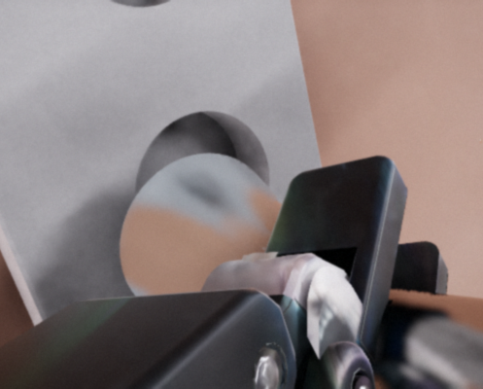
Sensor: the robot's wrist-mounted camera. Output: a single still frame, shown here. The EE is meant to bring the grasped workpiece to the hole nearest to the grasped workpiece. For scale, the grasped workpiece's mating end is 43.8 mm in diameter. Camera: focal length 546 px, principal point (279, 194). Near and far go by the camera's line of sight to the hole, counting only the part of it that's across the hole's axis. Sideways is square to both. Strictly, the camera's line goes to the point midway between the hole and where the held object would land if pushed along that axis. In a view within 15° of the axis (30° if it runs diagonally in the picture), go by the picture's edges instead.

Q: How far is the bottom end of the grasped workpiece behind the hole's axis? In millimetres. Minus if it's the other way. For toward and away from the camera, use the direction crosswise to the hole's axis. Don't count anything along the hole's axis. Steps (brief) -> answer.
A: Leading end at (202, 237), hole at (207, 187)
Gap along the axis ≈ 22.5 mm
Pushed straight in, it lands at (165, 218)
Its miss has a component of 26.3 px toward the viewer
Scale that way ≈ 2.98 px/mm
Offset = 26.3 / 2.98 = 8.8 mm
Answer: -8.8

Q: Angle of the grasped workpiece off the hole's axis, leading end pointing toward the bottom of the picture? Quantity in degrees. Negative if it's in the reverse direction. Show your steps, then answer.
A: Leading end at (202, 237)
50 mm back along its center line: (328, 311)
If it were straight, that would be at (332, 303)
The difference has a component of 9.3 px toward the bottom of the picture
At about 5.45 px/mm, that's 9.3 / 5.45 = 1.7 mm
Its tail end leans asin(1.7 / 50) = 2° that way, so its leading end points toward the top of the picture
Answer: -2
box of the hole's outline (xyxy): [135, 111, 269, 260]
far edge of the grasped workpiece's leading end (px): (264, 261)
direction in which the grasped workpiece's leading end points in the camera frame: [-0.57, -0.21, 0.79]
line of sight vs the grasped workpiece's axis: 32 deg
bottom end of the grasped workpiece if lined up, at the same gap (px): (248, 202)
